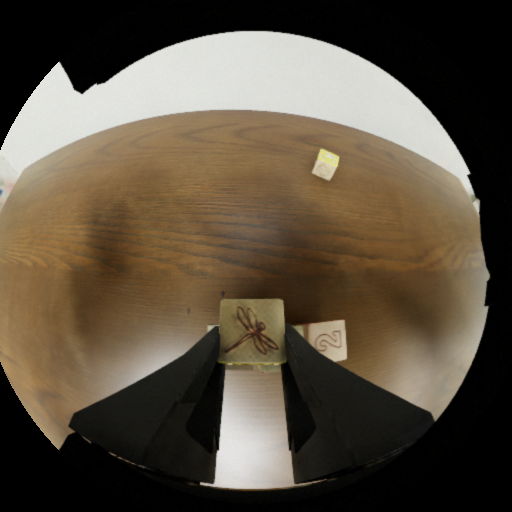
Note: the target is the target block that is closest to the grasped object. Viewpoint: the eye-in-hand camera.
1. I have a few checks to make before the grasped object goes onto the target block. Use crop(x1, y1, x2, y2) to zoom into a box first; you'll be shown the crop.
crop(180, 230, 350, 400)
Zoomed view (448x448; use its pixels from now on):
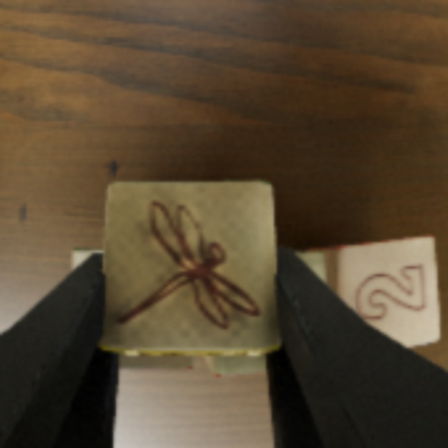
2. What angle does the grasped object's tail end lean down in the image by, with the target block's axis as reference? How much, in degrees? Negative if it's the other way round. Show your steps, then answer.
Leading end at [193, 290]
20 mm back along its center line: [190, 274]
If it were straight, that would be at [201, 297]
The difference has a component of 23.2 px up in the image
At about 5.28 px/mm, that's 23.2 / 5.28 = 4.4 mm
Its tail end leans asin(4.4 / 20) = 13° that way, so its leading end points down in the image
=> -13
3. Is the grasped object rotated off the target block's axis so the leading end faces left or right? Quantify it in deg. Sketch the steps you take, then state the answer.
Leading end at [193, 290]
20 mm back along its center line: [190, 274]
If it were straight, that would be at [201, 297]
The difference has a component of 10.1 px left
At about 5.44 px/mm, that's 10.1 / 5.44 = 1.9 mm
Its tail end leans asin(1.9 / 20) = 5° that way, so its leading end points right
=> Right, 5 degrees
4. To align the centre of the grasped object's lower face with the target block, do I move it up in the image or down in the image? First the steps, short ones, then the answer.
Leading end at [193, 290], target block at [132, 310]
Gap along the axis ≈ 9.8 mm
Pushed straight on, it lands at [190, 287]
Its miss has a component of 24.0 px up in the image
Scale that way ≈ 4.02 px/mm
Offset = 24.0 / 4.02 = 6.0 mm
=> Down
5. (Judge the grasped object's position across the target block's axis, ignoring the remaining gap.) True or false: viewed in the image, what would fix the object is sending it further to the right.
False
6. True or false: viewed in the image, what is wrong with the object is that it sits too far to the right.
True
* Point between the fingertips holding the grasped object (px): [191, 273]
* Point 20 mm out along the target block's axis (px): [126, 321]
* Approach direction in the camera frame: [-0.08, 0.36, 0.93]
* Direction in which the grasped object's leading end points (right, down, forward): [0.01, 0.56, 0.83]
